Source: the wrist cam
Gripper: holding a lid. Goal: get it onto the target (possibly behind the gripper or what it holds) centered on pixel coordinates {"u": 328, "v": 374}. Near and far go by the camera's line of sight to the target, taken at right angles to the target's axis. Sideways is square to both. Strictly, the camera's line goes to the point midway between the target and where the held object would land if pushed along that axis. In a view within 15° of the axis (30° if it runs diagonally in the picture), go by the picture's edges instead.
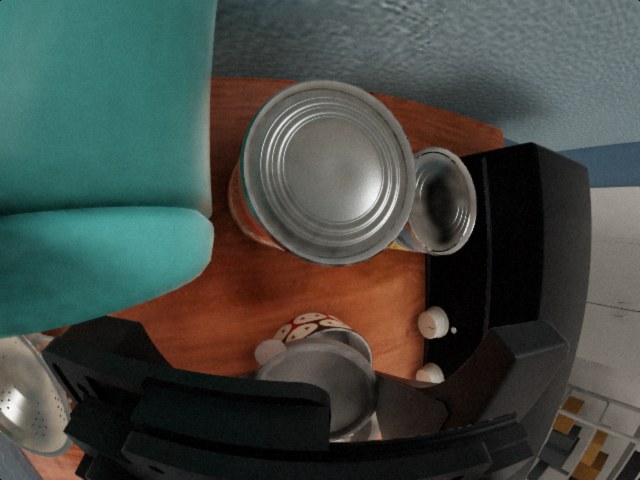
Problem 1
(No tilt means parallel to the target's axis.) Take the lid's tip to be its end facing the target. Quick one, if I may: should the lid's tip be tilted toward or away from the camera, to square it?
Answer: Toward
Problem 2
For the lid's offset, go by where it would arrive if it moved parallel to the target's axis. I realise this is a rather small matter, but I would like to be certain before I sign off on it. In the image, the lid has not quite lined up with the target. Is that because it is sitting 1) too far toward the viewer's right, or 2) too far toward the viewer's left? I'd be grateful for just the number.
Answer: 2
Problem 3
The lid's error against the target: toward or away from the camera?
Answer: Toward
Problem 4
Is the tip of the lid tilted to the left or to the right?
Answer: The tip is tilted to the right.
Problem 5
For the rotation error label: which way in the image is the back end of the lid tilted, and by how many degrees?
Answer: Left, 19°
